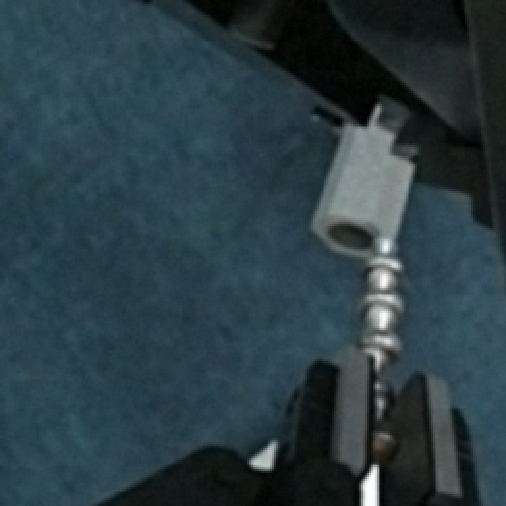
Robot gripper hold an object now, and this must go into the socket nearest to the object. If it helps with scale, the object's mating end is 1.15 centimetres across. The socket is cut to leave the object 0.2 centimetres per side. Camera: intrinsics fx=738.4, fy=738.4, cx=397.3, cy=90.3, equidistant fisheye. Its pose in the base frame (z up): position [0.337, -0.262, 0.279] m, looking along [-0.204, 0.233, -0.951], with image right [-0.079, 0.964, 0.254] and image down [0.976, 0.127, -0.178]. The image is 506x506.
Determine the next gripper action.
Swing the object's back end 6.1° to the left and 26.5° further from the camera, pivoting on its leading end. Shift the object 9.9 mm to the left and 6.2 mm further from the camera. Then push it straight in.
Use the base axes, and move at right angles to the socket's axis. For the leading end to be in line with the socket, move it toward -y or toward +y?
-y
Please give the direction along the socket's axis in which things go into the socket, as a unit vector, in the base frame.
[-0.85, 0.28, -0.44]
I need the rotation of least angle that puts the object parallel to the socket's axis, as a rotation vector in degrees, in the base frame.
[8, 26, 0]
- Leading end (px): (383, 243)
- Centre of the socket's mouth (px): (351, 237)
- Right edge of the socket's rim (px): (376, 244)
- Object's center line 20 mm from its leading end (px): (381, 284)
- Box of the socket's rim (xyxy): [327, 222, 375, 250]
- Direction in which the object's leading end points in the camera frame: [0.02, -0.39, 0.92]
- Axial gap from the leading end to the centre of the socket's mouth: 2.4 mm
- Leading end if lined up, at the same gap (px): (349, 243)
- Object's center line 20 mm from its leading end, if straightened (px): (367, 302)
